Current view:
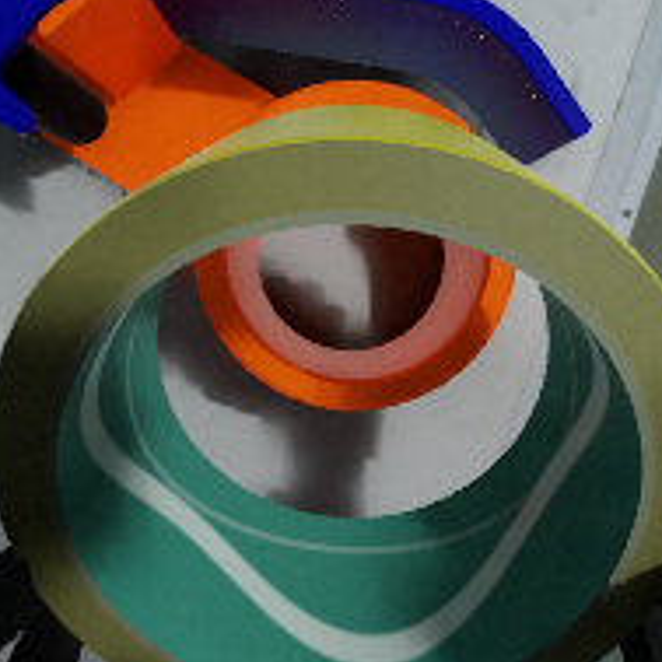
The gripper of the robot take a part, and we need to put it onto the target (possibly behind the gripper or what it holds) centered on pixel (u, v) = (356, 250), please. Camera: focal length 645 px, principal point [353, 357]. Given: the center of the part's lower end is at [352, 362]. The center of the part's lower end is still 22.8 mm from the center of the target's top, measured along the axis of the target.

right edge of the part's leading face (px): [593, 365]
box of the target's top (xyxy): [193, 81, 517, 409]
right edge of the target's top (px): [519, 250]
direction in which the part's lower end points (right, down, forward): [0.01, -0.42, 0.91]
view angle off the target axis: 3 degrees
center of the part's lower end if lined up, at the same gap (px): [360, 245]
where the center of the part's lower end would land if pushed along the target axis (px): [349, 349]
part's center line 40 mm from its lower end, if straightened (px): [359, 401]

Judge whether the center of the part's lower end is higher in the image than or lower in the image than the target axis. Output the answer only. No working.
lower

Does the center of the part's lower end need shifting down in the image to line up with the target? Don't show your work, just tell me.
no

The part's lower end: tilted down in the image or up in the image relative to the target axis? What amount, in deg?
up, 18 degrees

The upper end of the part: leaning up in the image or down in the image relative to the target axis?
down
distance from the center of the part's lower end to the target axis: 22.6 mm
